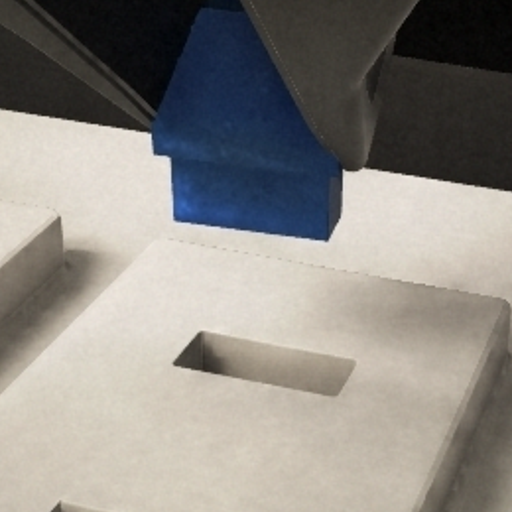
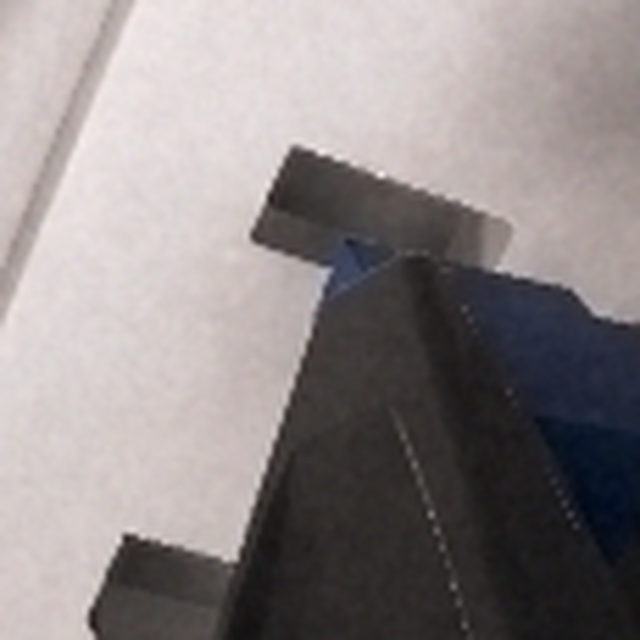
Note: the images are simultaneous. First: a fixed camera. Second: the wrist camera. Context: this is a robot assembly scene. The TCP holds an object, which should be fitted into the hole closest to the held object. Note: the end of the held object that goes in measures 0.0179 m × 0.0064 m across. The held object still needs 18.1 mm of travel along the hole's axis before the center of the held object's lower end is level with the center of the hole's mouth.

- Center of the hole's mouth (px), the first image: (265, 361)
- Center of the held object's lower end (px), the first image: (258, 218)
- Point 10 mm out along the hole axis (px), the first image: (265, 288)
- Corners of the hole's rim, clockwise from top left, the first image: (199, 329), (359, 359), (337, 396), (171, 364)
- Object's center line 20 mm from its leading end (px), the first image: (256, 49)
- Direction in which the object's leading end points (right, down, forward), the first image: [-0.05, 0.83, 0.56]
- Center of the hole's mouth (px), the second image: (386, 232)
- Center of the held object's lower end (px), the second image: (445, 303)
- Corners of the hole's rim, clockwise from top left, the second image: (290, 143), (519, 223), (477, 315), (248, 241)
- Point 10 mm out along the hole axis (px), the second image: (421, 280)
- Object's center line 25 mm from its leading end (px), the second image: (567, 485)
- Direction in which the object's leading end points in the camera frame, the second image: [-0.34, -0.29, 0.90]
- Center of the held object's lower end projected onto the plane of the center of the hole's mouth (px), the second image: (379, 214)
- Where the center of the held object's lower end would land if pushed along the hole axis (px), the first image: (260, 354)
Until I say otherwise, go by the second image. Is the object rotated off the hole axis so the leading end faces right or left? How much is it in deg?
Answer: 0 degrees
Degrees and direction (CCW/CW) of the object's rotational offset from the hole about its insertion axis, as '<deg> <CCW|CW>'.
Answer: 5 CCW
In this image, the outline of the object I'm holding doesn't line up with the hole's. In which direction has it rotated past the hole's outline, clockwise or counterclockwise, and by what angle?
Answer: Counterclockwise, 5°.
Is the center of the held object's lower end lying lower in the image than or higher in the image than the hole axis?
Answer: Higher
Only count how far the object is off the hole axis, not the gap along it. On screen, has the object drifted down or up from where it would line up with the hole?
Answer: Up
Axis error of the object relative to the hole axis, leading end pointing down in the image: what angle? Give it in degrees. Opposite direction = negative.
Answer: -2
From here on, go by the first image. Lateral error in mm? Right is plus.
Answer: -0.6 mm
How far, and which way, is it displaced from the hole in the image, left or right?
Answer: 0.6 mm left
